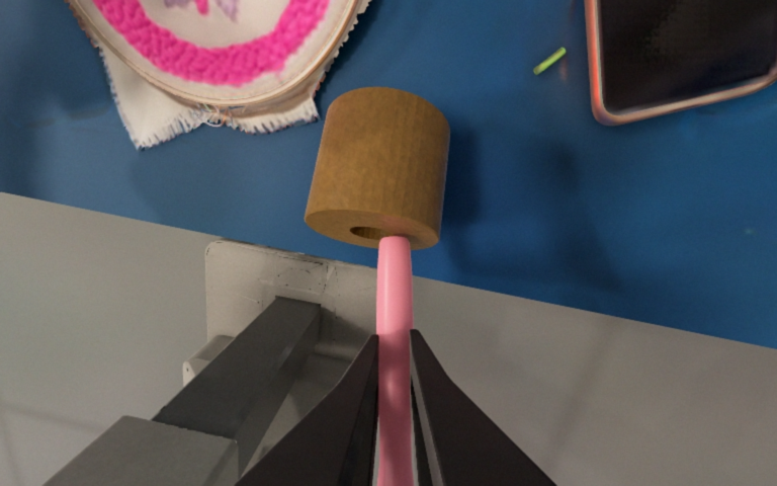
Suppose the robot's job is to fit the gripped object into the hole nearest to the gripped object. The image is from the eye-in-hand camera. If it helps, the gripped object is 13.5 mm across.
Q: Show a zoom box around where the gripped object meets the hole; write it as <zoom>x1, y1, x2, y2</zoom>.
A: <zoom>320, 180, 530, 390</zoom>
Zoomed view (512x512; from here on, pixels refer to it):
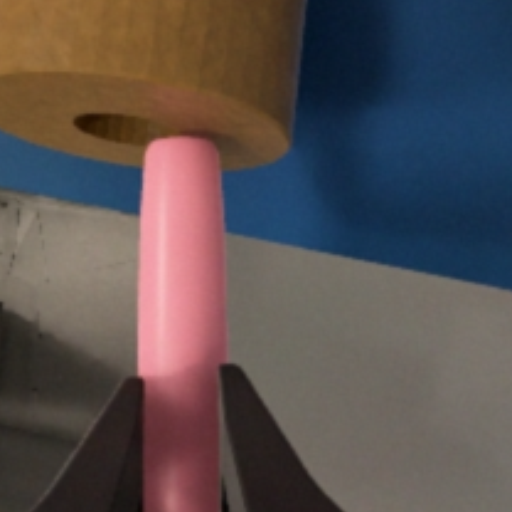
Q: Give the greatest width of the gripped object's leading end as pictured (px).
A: 74 px
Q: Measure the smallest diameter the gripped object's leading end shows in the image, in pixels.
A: 18 px
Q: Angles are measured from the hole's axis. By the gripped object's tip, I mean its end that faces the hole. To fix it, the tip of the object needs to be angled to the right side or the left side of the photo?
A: It needs to be angled to the right side.
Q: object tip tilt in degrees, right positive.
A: -8.0
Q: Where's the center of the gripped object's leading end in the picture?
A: (181, 145)
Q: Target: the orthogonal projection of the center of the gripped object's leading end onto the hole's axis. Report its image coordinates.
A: (124, 146)
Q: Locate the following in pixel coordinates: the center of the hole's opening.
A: (127, 130)
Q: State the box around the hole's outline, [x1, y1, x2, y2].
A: [72, 113, 181, 146]
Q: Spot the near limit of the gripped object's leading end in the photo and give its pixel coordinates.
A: (184, 136)
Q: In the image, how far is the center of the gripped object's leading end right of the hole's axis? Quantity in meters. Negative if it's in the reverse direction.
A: 0.009
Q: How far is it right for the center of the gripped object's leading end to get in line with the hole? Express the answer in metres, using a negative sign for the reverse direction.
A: -0.009
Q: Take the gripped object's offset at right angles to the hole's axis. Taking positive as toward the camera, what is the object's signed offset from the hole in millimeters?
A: +6 mm
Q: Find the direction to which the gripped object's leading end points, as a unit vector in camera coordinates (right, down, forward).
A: [0.00, -0.97, 0.23]
